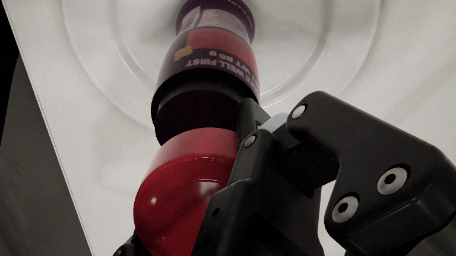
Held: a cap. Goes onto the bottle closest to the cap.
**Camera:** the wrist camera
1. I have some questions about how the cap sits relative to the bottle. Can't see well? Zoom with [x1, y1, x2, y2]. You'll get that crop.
[110, 6, 360, 256]
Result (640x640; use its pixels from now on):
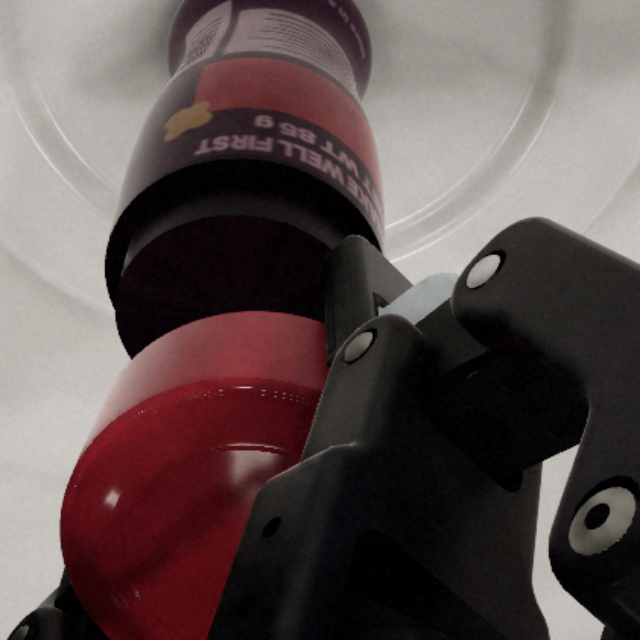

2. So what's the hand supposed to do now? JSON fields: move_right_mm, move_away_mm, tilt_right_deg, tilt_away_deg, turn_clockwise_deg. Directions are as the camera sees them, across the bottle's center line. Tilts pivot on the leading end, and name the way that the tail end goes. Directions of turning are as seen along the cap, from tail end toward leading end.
{"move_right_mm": -5.4, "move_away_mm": -2.0, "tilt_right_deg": 2, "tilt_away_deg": 13, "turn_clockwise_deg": 0}
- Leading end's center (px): x=262, y=464
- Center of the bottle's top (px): x=240, y=321
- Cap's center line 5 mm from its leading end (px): x=259, y=483
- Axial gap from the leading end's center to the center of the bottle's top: 31.0 mm
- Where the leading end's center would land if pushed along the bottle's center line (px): x=272, y=333
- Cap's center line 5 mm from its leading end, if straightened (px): x=260, y=489
